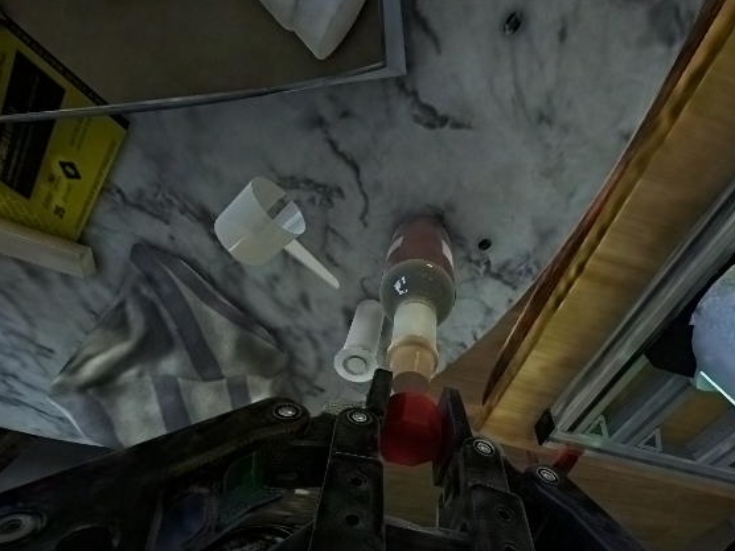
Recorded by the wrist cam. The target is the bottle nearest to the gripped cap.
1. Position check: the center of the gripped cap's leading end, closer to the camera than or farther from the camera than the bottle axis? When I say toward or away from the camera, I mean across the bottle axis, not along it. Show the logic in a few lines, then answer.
Leading end at (409, 415), bottle at (410, 385)
Gap along the axis ≈ 26.5 mm
Pushed straight on, it lands at (412, 371)
Its miss has a component of 14.3 px closer to the camera
Scale that way ≈ 1.65 px/mm
Offset = 14.3 / 1.65 = 8.7 mm
Final answer: closer

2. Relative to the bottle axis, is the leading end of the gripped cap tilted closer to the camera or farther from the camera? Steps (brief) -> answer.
If it were straight, the gripped cap would be seen about 47° from end-on
It's seen about 44° from end-on
Its back end leans 47 - 44 = 3° closer to the camera, so its leading end points farther from the camera
Final answer: farther
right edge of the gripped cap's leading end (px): (440, 418)
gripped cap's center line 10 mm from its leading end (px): (407, 434)
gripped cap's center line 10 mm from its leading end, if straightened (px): (408, 436)
